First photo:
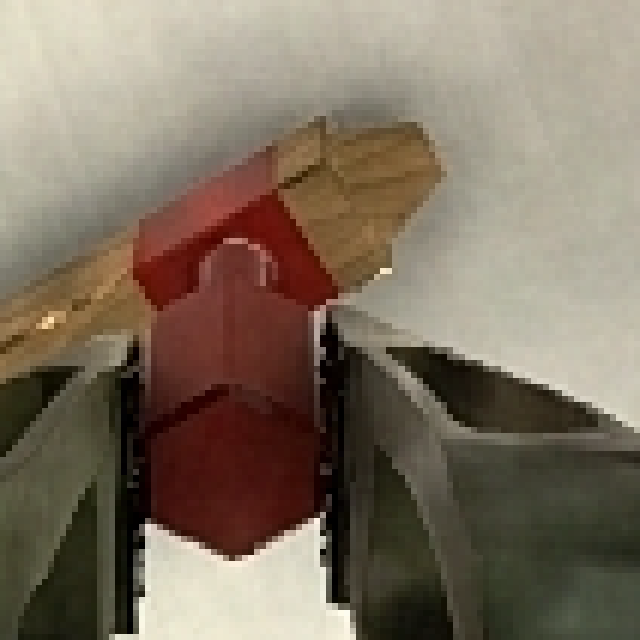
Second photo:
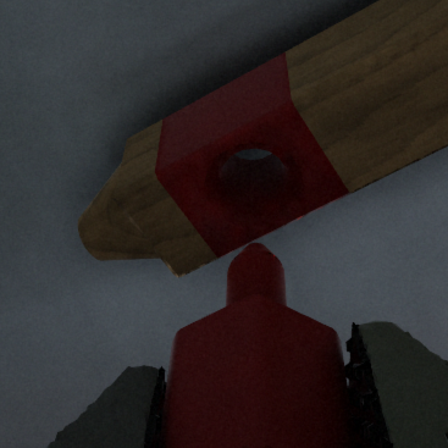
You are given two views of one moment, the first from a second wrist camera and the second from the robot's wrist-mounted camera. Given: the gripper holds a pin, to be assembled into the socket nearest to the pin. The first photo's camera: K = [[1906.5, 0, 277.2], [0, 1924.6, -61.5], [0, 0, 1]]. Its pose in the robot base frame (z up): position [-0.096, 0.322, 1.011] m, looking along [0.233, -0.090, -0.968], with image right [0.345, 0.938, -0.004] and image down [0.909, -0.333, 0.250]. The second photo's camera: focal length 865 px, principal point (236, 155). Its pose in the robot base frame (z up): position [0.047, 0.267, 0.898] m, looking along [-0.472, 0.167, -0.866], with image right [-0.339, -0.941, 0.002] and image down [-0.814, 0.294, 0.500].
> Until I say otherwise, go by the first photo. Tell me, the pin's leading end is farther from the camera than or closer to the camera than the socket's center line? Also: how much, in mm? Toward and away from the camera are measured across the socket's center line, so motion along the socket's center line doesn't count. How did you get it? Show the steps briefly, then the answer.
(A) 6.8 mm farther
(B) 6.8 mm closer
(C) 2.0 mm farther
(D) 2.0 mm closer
The first photo: leading end at (234, 248), socket at (237, 285)
The second photo: leading end at (255, 252), socket at (254, 185)
Let g be the gap along the axis, d the offset away from the first photo's camera, and s the offset to the right in the first photo
s ≈ -0.7 mm
In the first photo it looks -4.1 mm out along the axis: 0.42 g + 0.91 d = -4.1
In the second photo it looks 8.5 mm out along the axis: 0.53 g - 0.84 d - 0.09 s = 8.5
Solving: g = 5.1 mm, d = -6.8 mm
So: B
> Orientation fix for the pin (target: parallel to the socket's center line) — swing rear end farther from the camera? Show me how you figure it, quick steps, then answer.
Leading end at (234, 248)
30 mm back along its center line: (232, 394)
If it were straight, that would be at (226, 373)
The difference has a component of 21.4 px farther from the camera
At about 9.31 px/mm, that's 21.4 / 9.31 = 2.3 mm
Its rear end leans asin(2.3 / 30) = 4° that way, so its leading end points closer to the camera
So: no
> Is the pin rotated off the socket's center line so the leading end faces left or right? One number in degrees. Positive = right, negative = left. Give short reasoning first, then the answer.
Leading end at (234, 248)
30 mm back along its center line: (232, 394)
If it were straight, that would be at (226, 373)
The difference has a component of 7.3 px right
At about 10.13 px/mm, that's 7.3 / 10.13 = 0.7 mm
Its rear end leans asin(0.7 / 30) = 1° that way, so its leading end points left
So: -1
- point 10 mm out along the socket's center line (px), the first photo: (235, 323)
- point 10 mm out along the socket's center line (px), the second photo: (255, 230)
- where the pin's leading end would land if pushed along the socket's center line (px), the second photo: (255, 229)
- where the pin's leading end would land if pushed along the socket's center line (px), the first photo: (235, 231)
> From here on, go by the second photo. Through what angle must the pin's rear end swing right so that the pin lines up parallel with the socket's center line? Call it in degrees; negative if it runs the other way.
1
